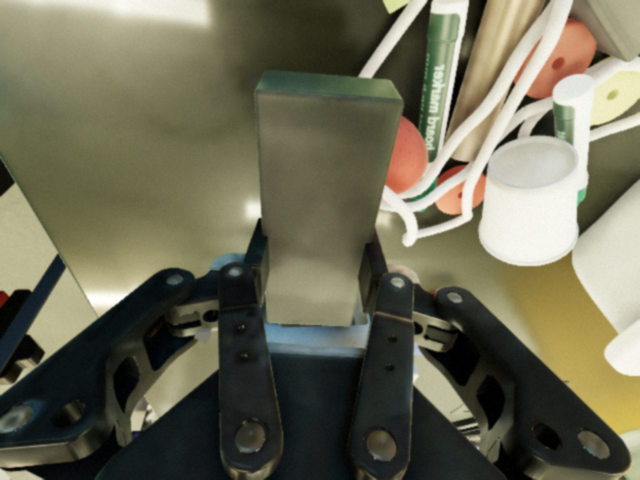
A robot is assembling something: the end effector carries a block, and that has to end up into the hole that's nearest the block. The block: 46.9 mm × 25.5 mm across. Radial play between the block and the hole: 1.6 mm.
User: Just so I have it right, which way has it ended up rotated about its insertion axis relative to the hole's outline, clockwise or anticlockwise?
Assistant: Clockwise

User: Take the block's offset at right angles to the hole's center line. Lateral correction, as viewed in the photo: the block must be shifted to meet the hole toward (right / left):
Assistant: Right

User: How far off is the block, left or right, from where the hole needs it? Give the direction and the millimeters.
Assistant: 7.5 mm left

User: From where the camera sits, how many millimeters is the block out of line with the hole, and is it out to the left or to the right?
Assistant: 7.5 mm, to the left

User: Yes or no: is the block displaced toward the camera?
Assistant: Yes

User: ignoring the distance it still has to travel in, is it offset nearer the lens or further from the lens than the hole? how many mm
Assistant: nearer the lens, 3.7 mm

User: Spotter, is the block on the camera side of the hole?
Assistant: Yes

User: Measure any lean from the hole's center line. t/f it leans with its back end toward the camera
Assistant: false
